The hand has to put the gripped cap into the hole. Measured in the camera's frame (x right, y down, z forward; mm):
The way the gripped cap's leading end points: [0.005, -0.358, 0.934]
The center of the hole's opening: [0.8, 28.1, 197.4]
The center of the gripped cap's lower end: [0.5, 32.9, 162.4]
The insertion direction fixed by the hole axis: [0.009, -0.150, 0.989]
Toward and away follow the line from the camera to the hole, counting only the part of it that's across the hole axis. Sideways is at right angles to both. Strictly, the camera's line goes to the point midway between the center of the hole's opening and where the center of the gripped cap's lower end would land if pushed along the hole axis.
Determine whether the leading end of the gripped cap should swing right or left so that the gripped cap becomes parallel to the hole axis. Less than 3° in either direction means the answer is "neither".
neither
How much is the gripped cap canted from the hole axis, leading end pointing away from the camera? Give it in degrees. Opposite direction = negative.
-12
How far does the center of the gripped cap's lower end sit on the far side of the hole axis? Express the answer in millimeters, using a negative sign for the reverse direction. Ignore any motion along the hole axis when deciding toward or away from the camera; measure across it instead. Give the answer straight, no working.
-0.5
